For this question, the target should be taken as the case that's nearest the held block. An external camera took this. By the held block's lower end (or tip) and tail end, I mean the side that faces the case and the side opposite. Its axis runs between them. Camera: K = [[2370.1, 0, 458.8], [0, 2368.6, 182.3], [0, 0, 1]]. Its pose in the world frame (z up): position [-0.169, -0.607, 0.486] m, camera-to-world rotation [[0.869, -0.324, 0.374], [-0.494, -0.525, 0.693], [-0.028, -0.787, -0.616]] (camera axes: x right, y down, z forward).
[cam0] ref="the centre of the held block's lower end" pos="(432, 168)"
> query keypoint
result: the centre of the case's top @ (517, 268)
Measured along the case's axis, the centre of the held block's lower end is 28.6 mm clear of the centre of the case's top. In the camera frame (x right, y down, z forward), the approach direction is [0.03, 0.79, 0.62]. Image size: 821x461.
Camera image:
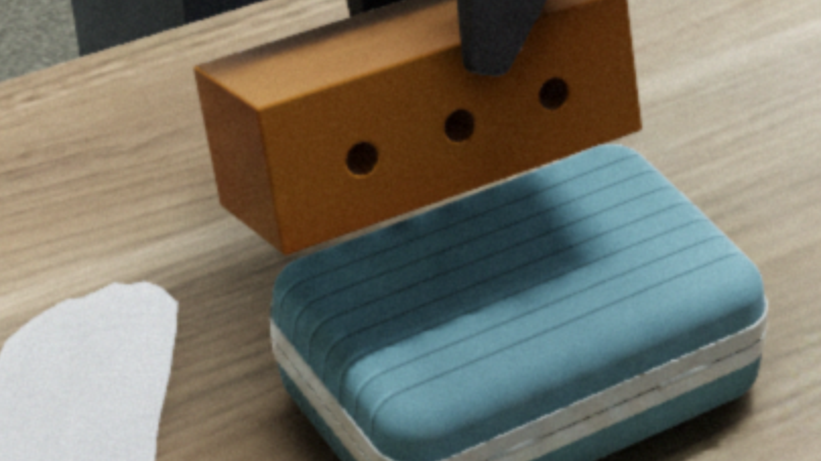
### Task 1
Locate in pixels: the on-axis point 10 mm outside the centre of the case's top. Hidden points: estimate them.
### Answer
(516, 239)

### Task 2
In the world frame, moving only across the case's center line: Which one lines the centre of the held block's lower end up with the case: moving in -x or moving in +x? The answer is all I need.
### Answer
+x

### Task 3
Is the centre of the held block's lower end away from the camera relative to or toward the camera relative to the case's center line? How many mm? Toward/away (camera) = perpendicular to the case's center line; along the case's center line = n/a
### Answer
away, 7.3 mm

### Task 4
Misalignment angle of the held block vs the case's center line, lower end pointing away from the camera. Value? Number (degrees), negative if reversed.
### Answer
-14

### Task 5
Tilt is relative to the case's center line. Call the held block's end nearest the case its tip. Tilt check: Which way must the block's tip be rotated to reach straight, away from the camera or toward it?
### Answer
The tip must be rotated 14° away from the camera.

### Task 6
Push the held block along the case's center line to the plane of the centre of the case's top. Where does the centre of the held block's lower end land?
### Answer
(436, 253)

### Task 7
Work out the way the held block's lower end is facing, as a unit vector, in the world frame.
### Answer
[-0.02, -0.26, -0.96]

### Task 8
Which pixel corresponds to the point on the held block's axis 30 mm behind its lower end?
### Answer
(416, 61)

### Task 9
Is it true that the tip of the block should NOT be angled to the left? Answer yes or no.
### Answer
no

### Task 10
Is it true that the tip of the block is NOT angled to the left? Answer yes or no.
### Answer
yes

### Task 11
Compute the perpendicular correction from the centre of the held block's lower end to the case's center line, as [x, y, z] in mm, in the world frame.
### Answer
[15.0, -16.6, 0.0]

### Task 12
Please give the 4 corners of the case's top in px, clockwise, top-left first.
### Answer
(277, 264), (617, 137), (760, 273), (402, 420)

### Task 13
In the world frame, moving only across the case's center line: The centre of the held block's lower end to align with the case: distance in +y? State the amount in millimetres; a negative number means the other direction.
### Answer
-16.6

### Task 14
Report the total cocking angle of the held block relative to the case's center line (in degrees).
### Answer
15 deg
